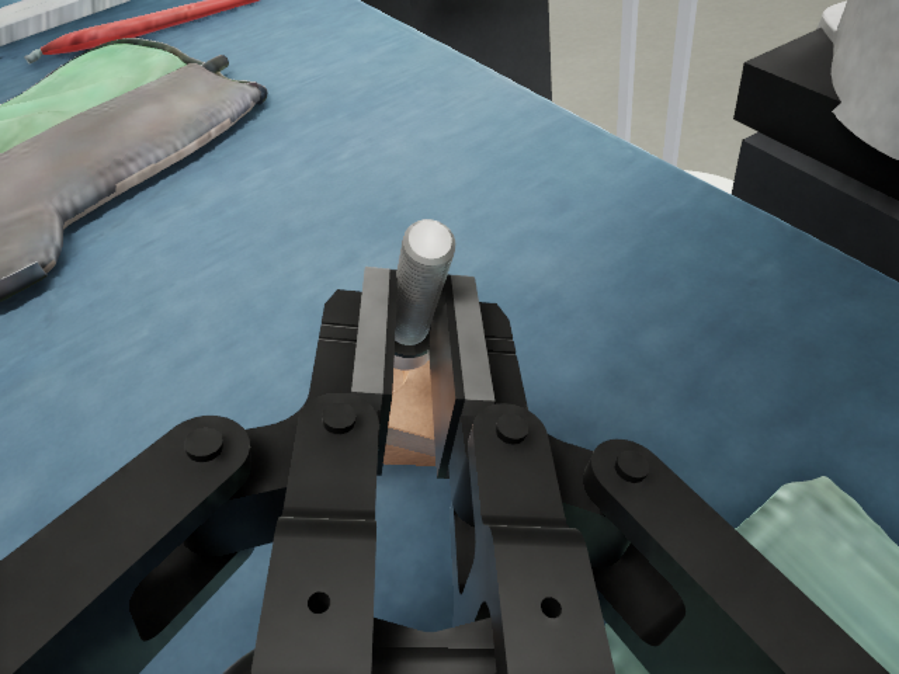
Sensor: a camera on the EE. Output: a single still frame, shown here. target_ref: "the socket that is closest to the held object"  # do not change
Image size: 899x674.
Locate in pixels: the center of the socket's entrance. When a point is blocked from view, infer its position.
(379, 365)

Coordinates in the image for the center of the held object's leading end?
(404, 341)

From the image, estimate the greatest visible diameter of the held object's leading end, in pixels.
64

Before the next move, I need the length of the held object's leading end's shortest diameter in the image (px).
58

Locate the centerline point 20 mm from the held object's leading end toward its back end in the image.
(412, 308)

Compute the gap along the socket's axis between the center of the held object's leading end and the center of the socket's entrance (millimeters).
20.8

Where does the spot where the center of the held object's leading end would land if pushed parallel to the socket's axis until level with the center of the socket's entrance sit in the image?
(393, 368)

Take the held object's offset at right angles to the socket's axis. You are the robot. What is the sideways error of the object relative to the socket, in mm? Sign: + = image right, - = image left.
+3.8 mm

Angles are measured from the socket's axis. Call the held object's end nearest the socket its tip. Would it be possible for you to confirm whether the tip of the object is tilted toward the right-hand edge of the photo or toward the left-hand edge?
It is tilted toward the right-hand edge.
